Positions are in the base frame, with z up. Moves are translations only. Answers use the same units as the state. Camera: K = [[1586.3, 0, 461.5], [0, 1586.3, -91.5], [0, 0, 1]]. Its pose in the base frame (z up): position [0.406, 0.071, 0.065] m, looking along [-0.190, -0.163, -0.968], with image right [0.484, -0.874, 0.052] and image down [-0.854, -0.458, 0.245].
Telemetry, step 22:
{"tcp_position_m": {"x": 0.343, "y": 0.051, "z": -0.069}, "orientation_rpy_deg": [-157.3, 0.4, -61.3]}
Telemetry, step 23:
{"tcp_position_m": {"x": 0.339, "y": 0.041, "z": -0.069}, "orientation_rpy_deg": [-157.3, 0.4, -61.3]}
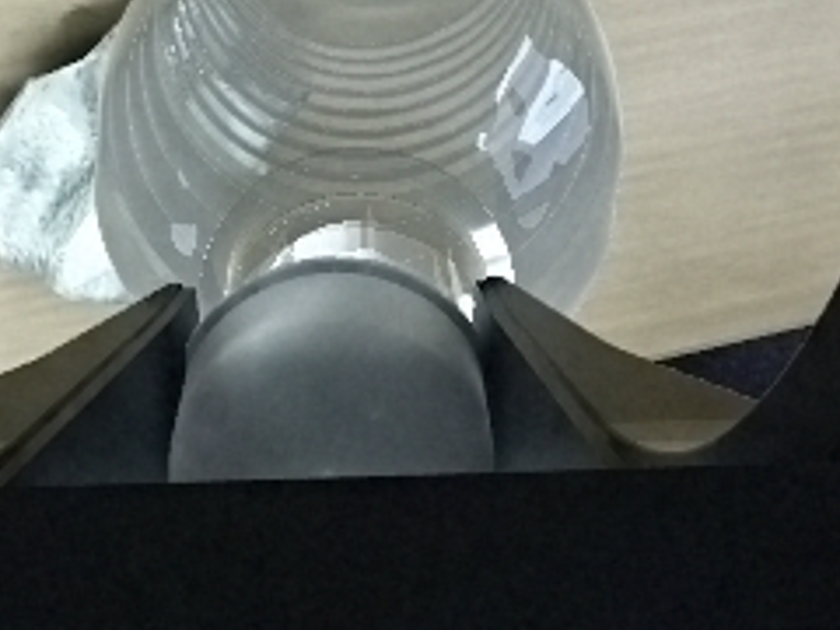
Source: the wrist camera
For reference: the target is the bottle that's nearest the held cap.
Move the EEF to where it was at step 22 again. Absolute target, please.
{"x": 0.343, "y": 0.051, "z": -0.069}
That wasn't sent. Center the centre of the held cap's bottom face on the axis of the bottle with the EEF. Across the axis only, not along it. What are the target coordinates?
{"x": 0.342, "y": 0.041, "z": -0.069}
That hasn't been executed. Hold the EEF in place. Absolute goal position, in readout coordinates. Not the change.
{"x": 0.339, "y": 0.041, "z": -0.069}
